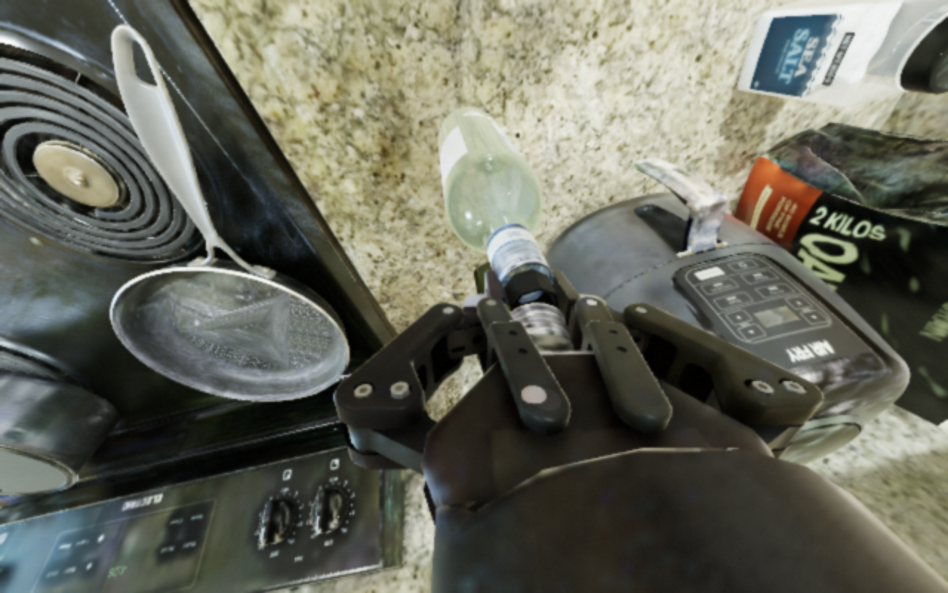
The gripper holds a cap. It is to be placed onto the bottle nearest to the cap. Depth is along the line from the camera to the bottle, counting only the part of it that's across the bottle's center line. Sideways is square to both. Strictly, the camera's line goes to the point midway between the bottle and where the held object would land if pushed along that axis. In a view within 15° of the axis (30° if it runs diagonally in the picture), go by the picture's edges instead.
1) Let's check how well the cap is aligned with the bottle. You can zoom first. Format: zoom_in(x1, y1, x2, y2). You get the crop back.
zoom_in(470, 240, 620, 390)
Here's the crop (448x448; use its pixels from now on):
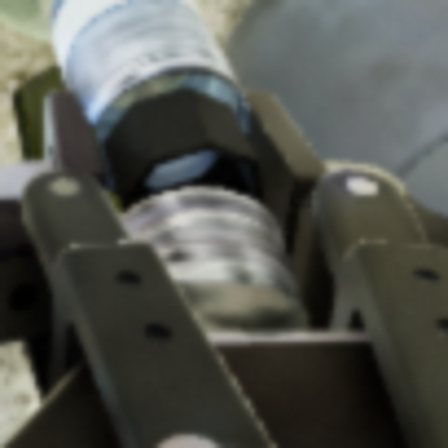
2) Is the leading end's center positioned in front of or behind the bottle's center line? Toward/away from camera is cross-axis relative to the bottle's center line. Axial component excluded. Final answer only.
Behind
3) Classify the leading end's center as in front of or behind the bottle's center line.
Behind
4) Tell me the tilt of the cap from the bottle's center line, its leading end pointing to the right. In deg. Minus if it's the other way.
6
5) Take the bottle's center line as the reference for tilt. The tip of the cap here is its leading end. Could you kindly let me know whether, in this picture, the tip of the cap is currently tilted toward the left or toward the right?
The tip is tilted toward the right.
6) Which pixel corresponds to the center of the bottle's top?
(193, 201)
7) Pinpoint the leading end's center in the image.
(187, 254)
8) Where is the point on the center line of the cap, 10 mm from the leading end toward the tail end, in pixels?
(197, 303)
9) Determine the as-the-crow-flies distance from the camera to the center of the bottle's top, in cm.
14.5 cm
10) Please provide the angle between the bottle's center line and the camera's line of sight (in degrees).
47 degrees
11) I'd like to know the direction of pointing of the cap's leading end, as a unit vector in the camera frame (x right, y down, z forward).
[-0.01, -0.66, 0.75]
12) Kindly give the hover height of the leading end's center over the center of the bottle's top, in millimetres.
6.5 mm
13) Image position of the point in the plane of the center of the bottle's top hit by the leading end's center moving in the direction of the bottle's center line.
(176, 225)
